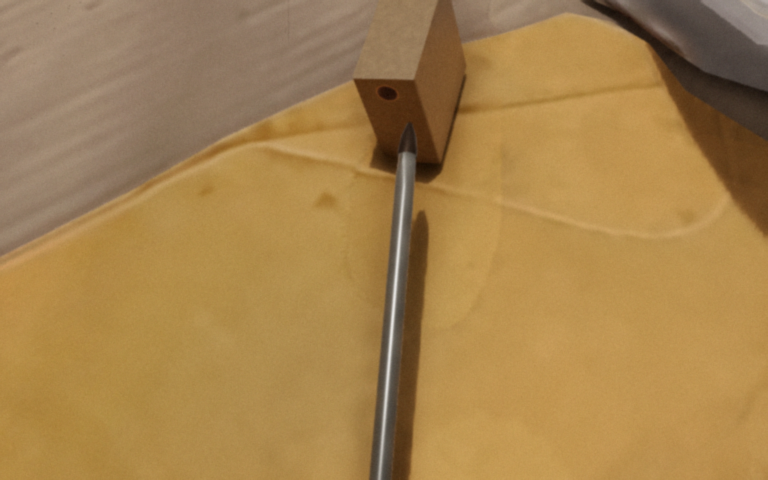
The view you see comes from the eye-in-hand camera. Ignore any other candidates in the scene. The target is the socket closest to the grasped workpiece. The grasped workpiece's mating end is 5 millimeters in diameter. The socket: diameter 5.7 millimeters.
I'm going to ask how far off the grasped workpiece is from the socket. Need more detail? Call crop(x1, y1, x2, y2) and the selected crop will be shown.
crop(320, 50, 480, 210)
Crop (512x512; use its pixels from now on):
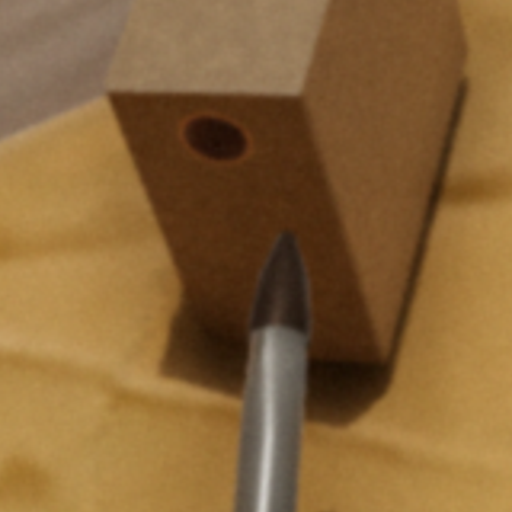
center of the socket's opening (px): [215, 139]
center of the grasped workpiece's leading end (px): [287, 235]
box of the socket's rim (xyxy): [183, 116, 247, 161]
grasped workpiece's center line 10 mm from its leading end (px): [278, 341]
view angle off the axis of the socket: 52.2 degrees
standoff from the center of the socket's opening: 9.6 mm
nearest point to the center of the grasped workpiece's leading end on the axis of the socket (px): [187, 226]
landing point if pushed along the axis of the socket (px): [313, 146]
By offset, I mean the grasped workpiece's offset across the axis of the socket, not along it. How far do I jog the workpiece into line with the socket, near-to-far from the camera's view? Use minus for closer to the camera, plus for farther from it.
+3.0 mm
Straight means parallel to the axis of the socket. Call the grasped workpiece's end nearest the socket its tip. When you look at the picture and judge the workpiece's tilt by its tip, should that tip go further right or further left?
The tip should go further right.
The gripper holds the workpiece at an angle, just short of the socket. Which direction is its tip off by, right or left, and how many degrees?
Left, 10.1 degrees
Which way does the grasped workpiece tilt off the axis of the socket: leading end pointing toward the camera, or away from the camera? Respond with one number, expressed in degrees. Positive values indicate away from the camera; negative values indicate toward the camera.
-3.7
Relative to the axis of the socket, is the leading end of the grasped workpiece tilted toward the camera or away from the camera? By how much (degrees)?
3.7 degrees toward
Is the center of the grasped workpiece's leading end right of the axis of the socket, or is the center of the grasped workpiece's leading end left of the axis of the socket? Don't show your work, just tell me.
right
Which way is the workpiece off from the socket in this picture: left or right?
right
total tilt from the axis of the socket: 10.8 degrees
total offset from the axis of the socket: 8.6 mm
